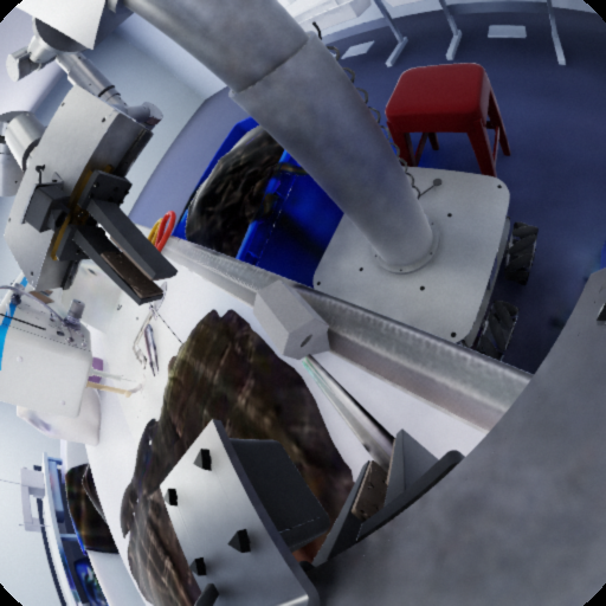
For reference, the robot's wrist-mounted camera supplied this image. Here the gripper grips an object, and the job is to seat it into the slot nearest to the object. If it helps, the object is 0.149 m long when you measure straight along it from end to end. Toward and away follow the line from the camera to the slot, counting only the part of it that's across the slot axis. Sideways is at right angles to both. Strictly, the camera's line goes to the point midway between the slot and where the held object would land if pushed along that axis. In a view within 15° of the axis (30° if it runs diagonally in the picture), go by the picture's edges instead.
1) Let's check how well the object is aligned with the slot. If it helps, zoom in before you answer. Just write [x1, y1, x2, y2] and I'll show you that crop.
[260, 310, 380, 430]
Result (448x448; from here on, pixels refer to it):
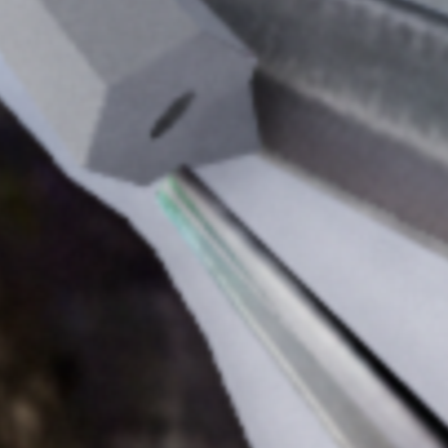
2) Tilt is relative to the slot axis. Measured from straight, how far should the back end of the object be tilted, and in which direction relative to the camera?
4°, away from the camera
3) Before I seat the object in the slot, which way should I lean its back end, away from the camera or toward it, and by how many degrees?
Away from the camera, by 4 degrees.
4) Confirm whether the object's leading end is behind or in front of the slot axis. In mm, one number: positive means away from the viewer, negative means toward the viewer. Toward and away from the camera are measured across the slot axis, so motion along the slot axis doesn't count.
2.7
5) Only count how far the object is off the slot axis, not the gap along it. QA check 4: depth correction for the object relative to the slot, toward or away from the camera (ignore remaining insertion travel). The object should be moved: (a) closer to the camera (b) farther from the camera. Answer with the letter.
a
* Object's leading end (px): [167, 178]
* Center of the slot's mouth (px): [172, 114]
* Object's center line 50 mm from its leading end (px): [359, 403]
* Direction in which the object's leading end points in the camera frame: [-0.52, -0.51, 0.69]
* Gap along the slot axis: 7.3 mm
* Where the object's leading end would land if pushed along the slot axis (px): [144, 149]
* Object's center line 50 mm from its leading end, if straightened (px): [356, 414]
